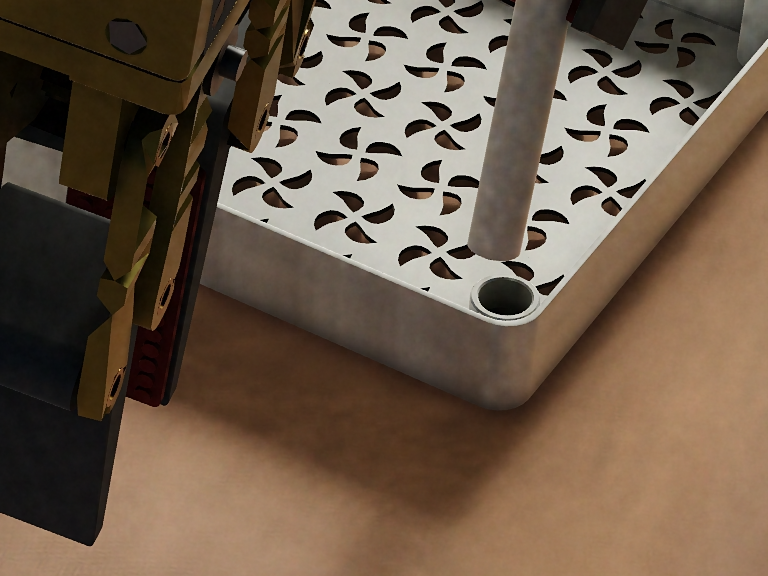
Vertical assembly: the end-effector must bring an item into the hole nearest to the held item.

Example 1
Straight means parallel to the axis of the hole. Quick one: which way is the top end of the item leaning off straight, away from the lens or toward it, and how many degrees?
Away from the lens, 14°
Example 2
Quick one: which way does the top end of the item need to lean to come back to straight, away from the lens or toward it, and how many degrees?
Toward the lens, 14°
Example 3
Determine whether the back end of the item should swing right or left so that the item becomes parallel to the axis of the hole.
left
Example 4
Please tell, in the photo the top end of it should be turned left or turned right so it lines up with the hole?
left
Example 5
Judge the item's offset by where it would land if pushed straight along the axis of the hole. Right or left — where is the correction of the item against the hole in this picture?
Right
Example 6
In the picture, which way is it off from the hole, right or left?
left
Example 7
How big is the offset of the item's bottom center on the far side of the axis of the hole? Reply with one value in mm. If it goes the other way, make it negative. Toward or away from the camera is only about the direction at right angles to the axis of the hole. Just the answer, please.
0.3
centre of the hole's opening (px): [505, 296]
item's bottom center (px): [493, 248]
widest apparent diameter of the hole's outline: 54 px
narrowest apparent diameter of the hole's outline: 36 px
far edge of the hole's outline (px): [506, 278]
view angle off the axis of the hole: 49°
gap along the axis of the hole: 13.6 mm
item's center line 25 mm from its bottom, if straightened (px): [501, 162]
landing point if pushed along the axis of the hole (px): [489, 294]
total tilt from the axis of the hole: 15°
